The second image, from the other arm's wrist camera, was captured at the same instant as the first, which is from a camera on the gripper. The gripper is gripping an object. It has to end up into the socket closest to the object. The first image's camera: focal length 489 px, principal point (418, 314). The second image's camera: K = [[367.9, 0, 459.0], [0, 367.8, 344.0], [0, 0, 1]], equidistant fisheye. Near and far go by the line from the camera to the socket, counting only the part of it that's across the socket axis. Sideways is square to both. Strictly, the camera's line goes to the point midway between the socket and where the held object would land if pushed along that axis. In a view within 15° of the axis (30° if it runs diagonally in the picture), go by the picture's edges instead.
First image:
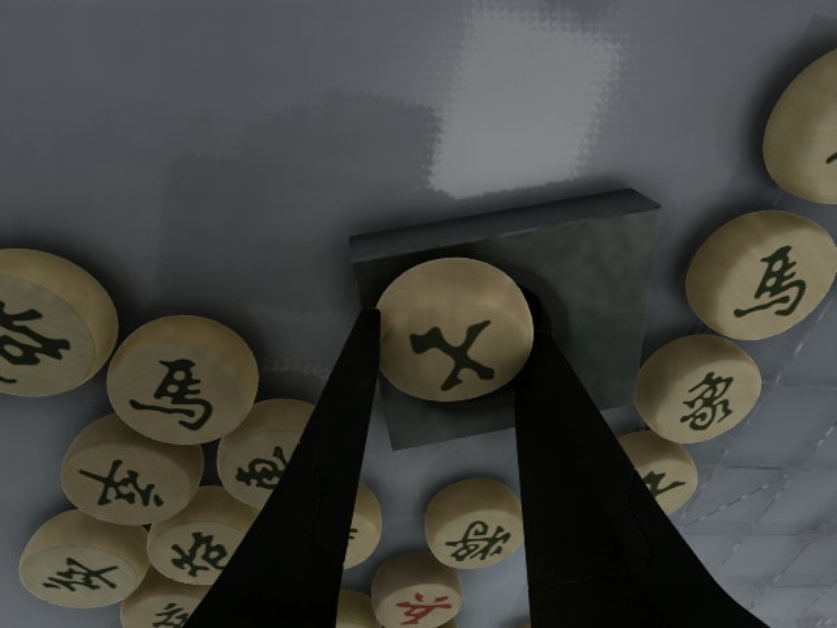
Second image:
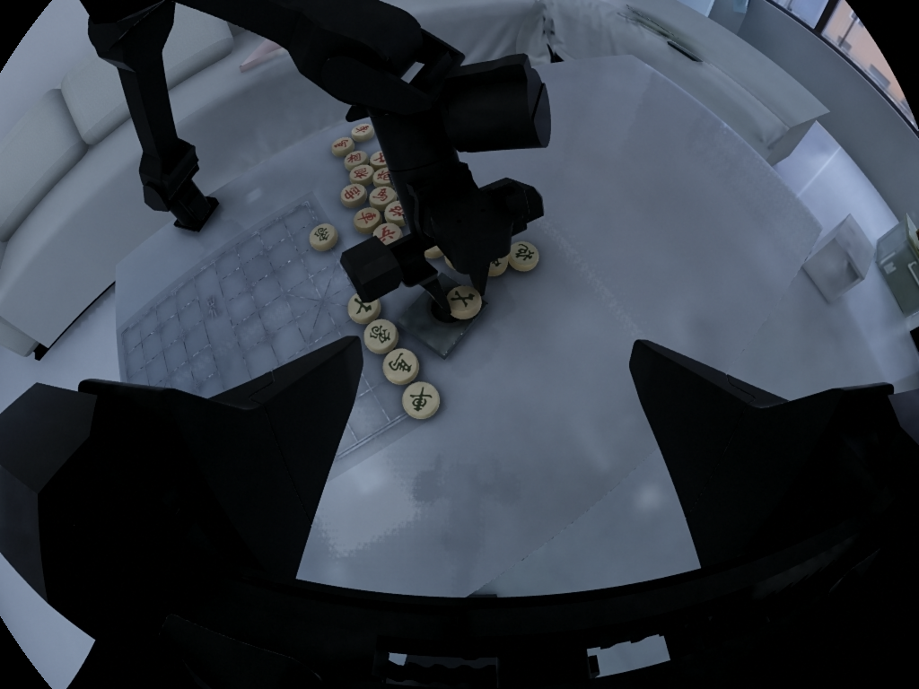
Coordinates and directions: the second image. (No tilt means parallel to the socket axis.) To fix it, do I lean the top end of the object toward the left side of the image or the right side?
Right side
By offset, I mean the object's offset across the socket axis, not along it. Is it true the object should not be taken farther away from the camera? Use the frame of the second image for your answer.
No
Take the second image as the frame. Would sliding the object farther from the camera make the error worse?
No
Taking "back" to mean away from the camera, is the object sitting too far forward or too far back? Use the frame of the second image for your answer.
too far forward
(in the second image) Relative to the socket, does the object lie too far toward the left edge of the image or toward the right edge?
It lies too far toward the right edge.
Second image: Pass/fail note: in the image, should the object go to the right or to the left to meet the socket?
To the left
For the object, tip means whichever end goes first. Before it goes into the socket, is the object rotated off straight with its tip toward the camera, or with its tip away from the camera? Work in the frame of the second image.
It's rotated with its tip toward the camera.
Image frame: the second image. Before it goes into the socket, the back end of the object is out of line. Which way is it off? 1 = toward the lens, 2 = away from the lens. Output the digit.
2
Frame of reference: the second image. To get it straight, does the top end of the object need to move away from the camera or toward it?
Toward
